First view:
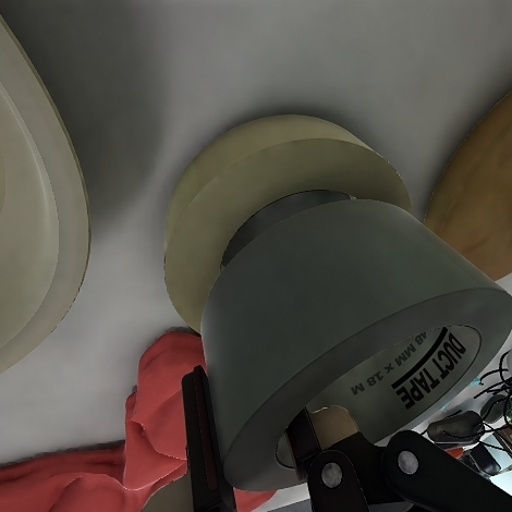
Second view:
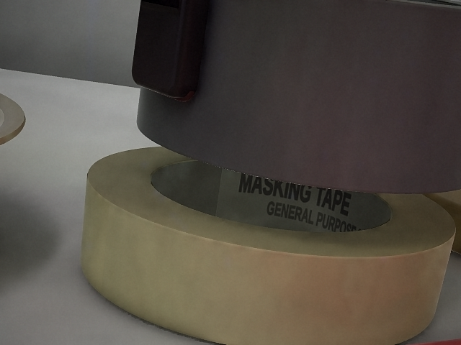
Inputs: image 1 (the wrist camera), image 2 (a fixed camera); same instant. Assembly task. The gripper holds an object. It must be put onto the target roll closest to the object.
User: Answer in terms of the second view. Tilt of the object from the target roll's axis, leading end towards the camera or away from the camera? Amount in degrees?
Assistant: 0°
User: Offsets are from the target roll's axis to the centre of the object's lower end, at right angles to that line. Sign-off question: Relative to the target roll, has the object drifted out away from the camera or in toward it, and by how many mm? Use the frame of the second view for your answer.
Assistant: In toward the camera, 4.5 mm
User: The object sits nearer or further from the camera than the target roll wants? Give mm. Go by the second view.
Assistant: Nearer, 4.5 mm.
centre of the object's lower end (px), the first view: [328, 305]
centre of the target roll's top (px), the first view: [307, 267]
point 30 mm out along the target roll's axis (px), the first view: [334, 315]
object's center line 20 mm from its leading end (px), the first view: [349, 341]
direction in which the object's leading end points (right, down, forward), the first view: [-0.41, -0.60, 0.68]
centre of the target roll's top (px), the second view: [271, 190]
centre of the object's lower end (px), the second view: [307, 143]
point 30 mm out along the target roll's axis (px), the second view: [285, 95]
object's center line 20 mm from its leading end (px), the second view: [317, 78]
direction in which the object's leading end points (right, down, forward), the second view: [-0.14, 0.96, 0.25]
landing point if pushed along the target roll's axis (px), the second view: [298, 198]
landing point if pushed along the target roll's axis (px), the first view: [313, 280]
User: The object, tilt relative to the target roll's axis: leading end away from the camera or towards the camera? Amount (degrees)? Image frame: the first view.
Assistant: 0°
